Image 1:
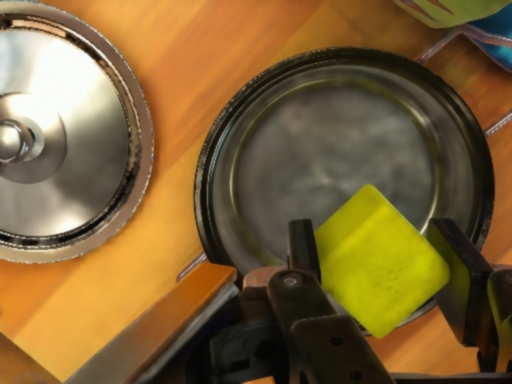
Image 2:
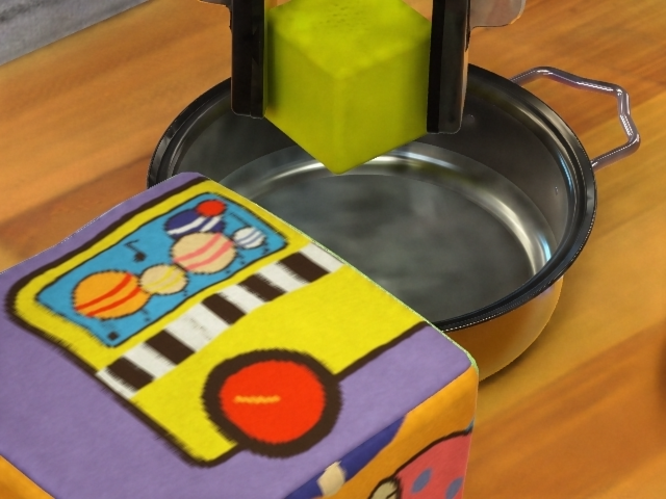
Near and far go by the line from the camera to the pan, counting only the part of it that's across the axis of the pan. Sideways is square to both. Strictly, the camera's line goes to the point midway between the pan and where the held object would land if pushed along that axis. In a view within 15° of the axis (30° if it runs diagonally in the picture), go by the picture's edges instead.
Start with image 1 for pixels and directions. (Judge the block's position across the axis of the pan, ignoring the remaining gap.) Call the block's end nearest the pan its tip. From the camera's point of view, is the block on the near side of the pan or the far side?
The far side.
